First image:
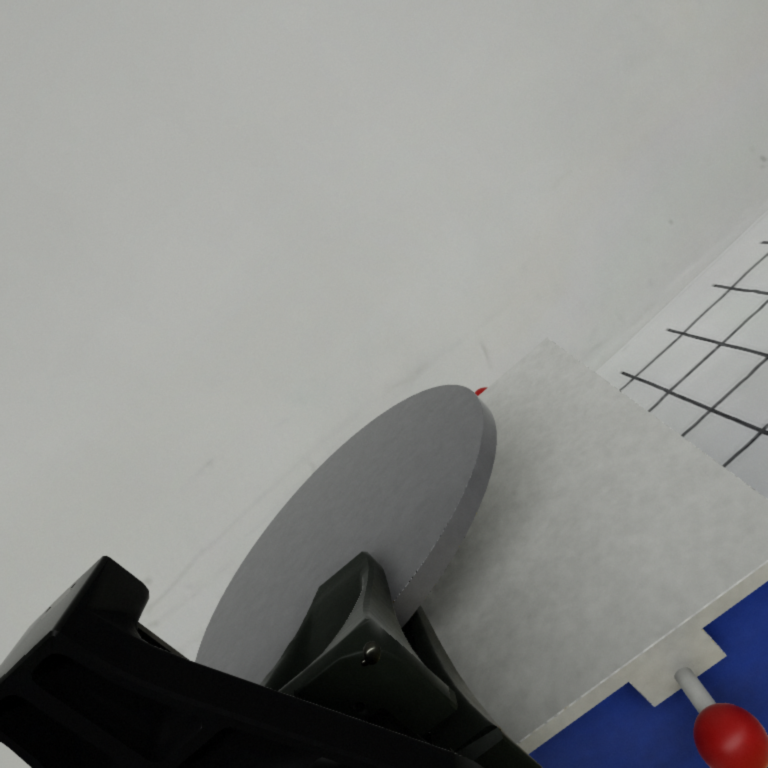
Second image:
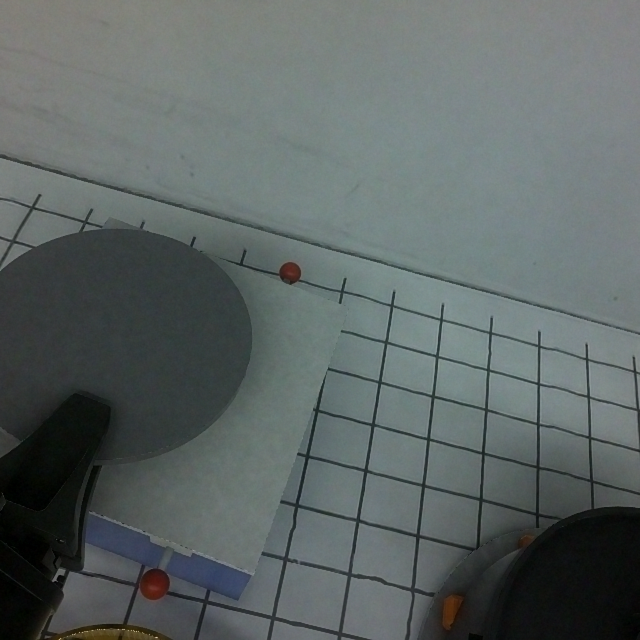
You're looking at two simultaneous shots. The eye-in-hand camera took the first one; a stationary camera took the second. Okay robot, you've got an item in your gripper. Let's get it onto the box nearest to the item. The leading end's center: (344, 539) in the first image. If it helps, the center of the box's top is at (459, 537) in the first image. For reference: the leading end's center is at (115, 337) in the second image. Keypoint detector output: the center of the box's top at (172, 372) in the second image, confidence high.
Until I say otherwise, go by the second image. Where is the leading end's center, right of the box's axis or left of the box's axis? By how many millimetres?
left, 31 mm

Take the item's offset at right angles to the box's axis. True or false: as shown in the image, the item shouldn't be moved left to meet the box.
True

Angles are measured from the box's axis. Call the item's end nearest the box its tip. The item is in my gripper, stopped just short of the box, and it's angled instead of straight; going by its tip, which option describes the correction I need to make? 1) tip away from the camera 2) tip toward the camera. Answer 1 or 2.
1

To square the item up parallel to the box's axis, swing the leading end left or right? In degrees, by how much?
right, 0.5°
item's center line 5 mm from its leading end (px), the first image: (335, 531)
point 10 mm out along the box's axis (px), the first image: (444, 522)
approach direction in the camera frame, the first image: [0.66, 0.68, 0.31]
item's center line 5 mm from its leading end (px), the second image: (114, 332)
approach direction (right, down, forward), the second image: [-0.19, 0.51, 0.84]
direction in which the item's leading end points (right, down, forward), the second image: [-0.18, 0.57, 0.80]
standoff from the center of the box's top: 38 mm
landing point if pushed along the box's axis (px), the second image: (119, 368)
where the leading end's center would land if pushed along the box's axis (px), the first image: (409, 596)
